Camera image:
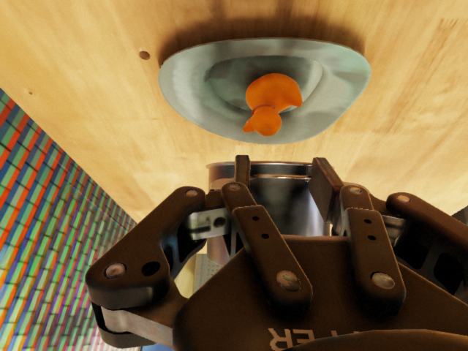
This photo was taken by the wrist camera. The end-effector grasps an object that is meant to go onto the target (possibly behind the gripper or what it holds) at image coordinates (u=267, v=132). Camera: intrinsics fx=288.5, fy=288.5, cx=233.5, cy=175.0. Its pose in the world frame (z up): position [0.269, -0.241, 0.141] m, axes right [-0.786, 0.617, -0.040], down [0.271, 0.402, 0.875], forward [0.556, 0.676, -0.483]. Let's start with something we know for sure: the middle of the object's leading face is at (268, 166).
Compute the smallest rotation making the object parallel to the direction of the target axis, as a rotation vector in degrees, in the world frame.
[21, -15, 0]
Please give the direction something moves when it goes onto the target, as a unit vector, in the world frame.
[0.00, 0.00, -1.00]
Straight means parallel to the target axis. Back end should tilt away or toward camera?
toward
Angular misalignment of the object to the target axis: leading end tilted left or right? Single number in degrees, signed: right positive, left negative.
+2.1
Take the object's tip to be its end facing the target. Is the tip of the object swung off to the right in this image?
Yes.
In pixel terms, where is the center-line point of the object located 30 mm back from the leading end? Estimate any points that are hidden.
(267, 206)
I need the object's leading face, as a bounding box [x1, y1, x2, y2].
[205, 160, 334, 171]
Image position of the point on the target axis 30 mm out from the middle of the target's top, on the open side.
(268, 163)
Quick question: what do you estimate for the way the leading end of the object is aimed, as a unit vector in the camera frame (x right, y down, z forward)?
[0.02, -1.00, 0.05]
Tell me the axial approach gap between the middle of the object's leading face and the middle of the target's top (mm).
33 mm
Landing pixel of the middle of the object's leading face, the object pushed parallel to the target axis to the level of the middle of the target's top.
(267, 132)
